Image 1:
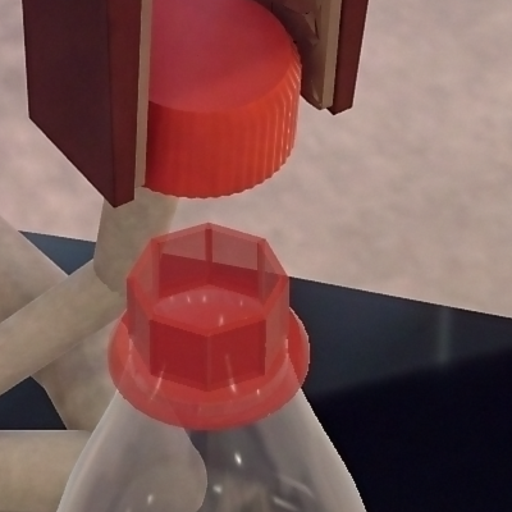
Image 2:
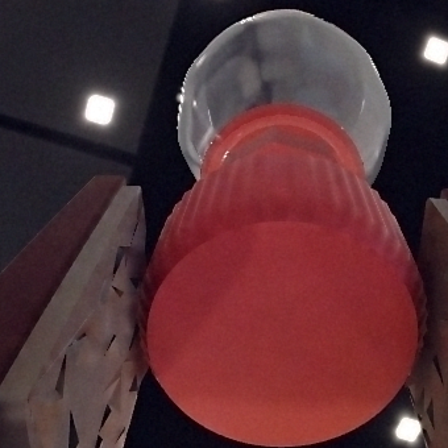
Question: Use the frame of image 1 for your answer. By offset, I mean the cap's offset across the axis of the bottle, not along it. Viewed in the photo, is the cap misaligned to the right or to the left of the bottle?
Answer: Left
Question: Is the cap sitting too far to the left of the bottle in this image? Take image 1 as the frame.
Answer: Yes
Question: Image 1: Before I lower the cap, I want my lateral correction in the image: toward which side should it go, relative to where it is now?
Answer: The right.
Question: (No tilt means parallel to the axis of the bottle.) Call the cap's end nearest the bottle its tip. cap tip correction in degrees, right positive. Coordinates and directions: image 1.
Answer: 3
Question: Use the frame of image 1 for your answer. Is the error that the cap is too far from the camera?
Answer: Yes
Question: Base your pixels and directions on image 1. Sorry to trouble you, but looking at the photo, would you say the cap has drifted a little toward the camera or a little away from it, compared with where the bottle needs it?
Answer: away
